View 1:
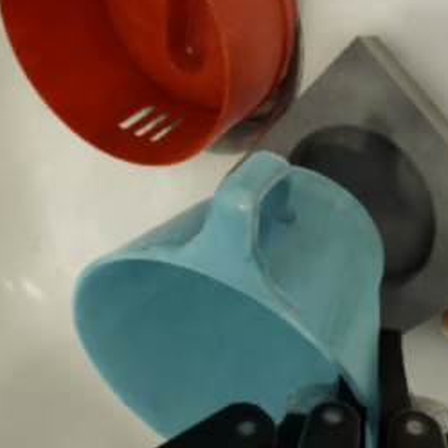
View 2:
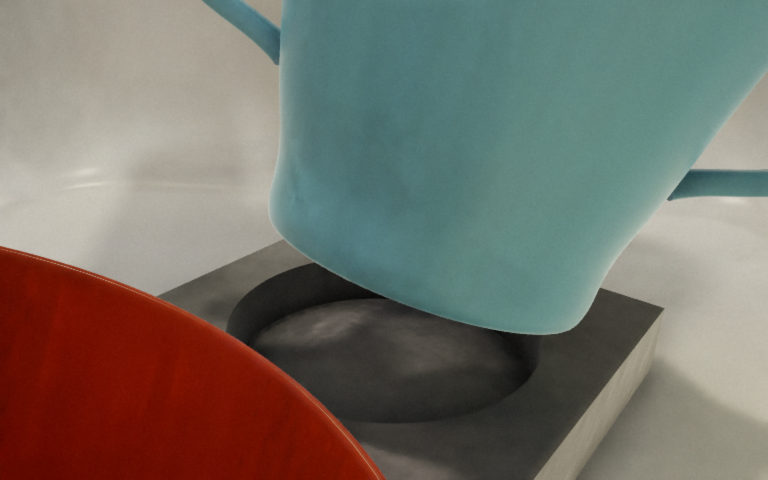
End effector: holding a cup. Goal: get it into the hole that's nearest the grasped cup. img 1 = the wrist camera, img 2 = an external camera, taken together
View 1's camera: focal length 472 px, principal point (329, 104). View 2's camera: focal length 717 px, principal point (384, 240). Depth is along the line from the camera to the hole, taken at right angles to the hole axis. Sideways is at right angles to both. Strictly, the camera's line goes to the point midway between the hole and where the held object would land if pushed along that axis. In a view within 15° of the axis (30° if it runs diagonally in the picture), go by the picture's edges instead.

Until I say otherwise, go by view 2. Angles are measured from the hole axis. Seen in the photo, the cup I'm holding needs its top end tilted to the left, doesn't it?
Yes

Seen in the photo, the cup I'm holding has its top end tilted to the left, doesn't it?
No

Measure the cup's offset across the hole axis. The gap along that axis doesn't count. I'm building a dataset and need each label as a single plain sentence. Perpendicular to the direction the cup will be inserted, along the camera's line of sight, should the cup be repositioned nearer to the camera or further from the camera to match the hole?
It should be repositioned further from the camera.

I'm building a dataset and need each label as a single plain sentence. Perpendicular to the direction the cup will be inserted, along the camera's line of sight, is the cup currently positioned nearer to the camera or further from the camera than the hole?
It is positioned nearer to the camera.

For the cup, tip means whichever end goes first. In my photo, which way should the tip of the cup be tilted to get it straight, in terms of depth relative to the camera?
Away from the camera

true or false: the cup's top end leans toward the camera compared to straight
false

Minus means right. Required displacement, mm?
7.2 mm
